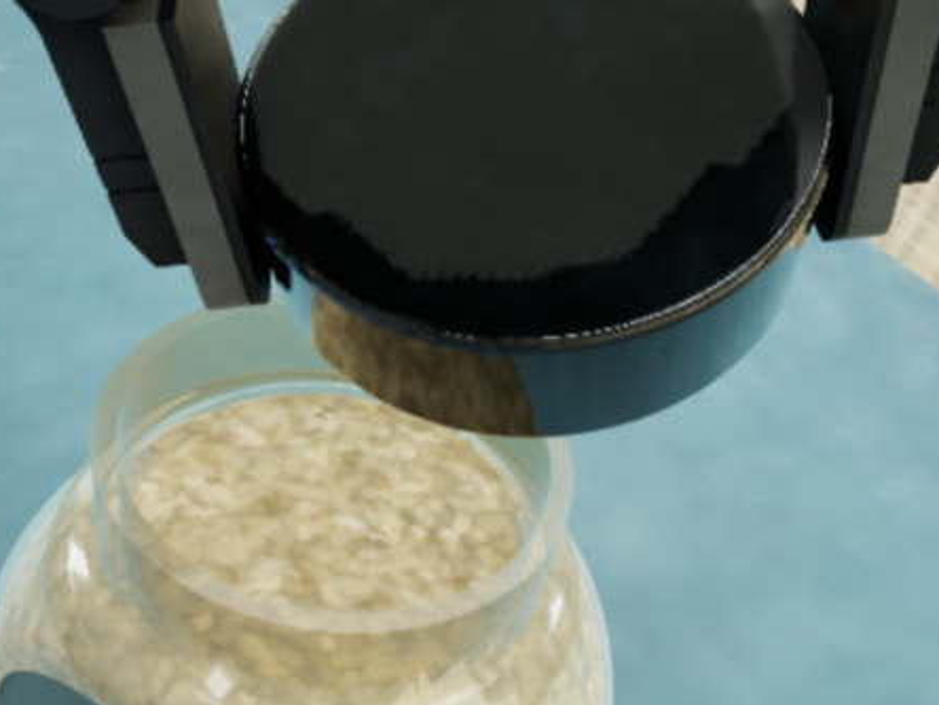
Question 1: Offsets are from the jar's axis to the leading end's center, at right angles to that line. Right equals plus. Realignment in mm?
-18 mm
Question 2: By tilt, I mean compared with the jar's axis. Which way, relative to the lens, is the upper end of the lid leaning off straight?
Toward the lens
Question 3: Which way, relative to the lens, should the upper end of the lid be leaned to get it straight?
Away from the lens
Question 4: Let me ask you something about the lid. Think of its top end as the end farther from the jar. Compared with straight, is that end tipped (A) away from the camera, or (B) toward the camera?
B
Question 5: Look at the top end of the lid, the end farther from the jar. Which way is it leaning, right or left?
Left
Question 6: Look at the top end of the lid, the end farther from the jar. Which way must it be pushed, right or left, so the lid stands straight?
Right
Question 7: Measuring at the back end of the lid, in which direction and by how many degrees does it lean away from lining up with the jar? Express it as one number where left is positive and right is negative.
+12°
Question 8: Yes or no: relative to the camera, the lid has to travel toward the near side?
Yes
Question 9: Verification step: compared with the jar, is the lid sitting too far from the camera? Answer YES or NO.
YES
